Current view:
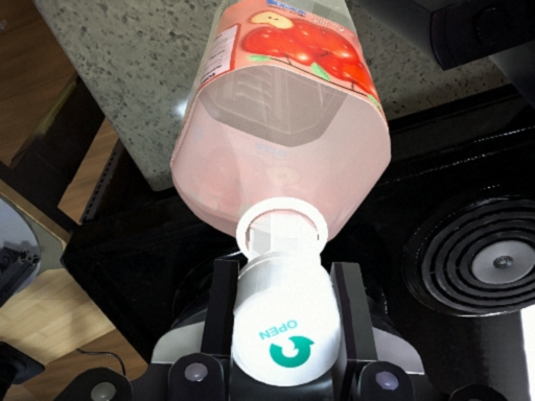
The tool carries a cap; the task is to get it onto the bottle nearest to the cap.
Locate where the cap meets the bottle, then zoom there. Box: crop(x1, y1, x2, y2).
crop(160, 141, 420, 401)
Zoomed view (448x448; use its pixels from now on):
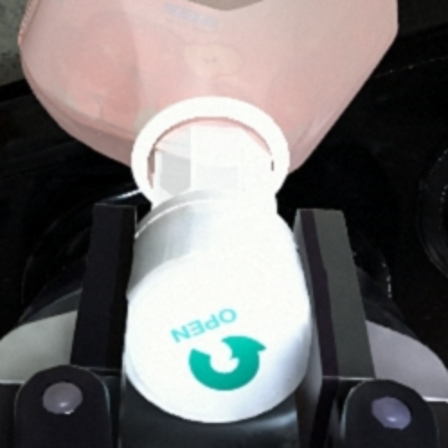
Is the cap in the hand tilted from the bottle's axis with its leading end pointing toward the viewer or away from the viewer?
Away
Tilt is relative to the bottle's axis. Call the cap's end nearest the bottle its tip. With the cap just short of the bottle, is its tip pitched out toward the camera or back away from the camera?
Back away from the camera
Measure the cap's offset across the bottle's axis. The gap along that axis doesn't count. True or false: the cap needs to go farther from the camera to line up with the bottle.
True
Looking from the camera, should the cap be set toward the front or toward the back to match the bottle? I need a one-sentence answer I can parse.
It should be set toward the back.
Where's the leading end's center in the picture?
(212, 270)
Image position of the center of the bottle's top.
(212, 233)
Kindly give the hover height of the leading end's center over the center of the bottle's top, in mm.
13.9 mm
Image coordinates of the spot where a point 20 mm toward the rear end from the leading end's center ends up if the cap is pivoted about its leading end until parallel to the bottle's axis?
(214, 368)
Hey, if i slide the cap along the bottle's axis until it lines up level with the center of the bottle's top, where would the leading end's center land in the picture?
(211, 213)
